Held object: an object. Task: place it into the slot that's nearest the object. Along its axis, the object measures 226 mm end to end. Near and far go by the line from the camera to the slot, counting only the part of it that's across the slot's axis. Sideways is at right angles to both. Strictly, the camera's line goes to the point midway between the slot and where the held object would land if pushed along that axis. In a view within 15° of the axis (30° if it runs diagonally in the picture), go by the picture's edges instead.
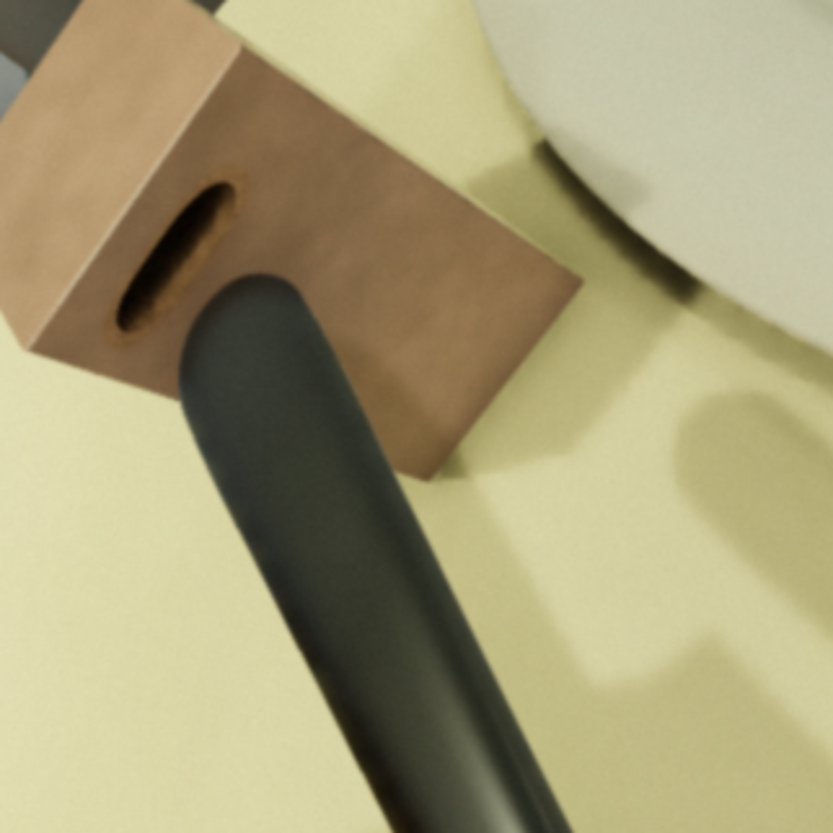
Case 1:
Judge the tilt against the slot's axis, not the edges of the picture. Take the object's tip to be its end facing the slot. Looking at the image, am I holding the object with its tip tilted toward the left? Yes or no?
No
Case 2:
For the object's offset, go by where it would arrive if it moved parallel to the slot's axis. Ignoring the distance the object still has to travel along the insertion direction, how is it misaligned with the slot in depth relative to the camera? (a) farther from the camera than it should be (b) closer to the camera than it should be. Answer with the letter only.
b
